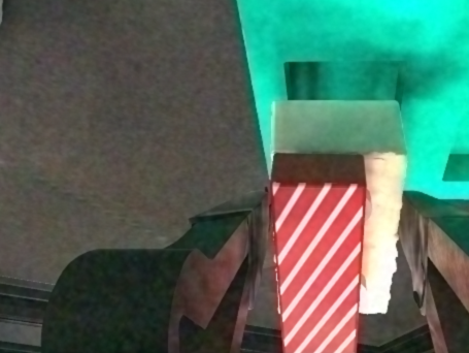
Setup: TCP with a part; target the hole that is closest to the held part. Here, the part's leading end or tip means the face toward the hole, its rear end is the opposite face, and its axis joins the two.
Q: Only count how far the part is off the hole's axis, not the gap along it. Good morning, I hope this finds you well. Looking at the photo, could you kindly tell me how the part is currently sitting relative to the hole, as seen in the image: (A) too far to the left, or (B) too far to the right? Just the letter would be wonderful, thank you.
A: A

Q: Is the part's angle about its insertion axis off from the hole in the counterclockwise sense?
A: No.

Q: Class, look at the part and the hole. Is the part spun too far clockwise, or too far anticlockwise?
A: clockwise

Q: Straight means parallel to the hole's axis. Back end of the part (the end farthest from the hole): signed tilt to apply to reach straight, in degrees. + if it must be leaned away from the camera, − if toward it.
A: 13°

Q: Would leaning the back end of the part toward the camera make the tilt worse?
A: Yes

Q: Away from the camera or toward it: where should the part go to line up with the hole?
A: Away from it

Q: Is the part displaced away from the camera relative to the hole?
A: No
